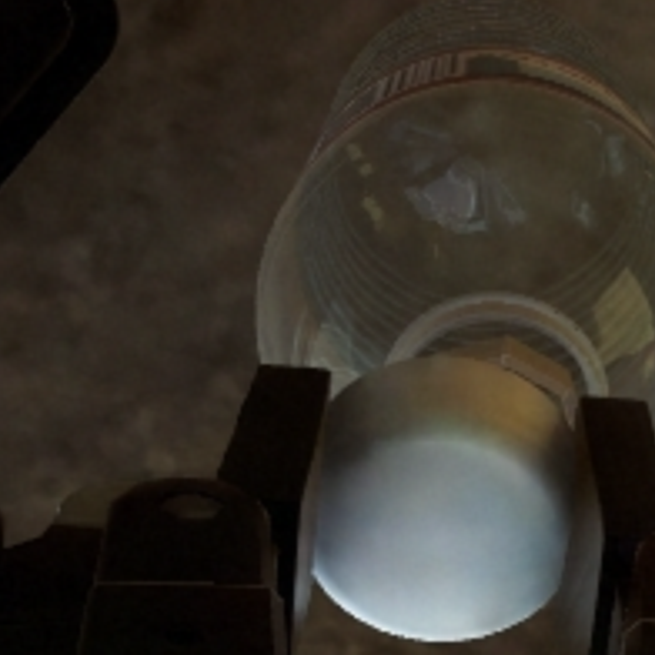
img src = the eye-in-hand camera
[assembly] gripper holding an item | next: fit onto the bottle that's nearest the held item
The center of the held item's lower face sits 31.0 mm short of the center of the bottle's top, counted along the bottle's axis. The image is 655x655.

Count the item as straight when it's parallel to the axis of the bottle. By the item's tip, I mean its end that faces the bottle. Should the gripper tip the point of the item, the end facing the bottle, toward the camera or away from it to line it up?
Away from it
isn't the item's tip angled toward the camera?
yes
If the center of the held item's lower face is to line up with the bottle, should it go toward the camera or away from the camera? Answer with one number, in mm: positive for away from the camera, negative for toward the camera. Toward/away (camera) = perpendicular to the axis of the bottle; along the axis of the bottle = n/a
8.0
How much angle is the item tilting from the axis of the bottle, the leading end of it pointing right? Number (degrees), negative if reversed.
1
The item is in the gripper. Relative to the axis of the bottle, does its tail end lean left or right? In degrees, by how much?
Left, 1 deg
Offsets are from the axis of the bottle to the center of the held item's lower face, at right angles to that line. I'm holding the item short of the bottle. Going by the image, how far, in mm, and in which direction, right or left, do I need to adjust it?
5.4 mm, right
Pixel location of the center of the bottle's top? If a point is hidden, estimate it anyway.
[495, 445]
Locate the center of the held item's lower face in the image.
[443, 472]
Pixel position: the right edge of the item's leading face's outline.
[582, 474]
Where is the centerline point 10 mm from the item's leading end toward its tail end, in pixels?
[440, 534]
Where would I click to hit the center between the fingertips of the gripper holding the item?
[442, 476]
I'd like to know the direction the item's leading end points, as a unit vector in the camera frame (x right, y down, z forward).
[-0.03, -0.54, 0.84]
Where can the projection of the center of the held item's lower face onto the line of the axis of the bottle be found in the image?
[498, 549]
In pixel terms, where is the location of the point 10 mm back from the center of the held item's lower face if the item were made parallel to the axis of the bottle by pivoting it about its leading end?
[442, 510]
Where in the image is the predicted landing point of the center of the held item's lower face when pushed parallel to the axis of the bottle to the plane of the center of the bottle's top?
[447, 377]
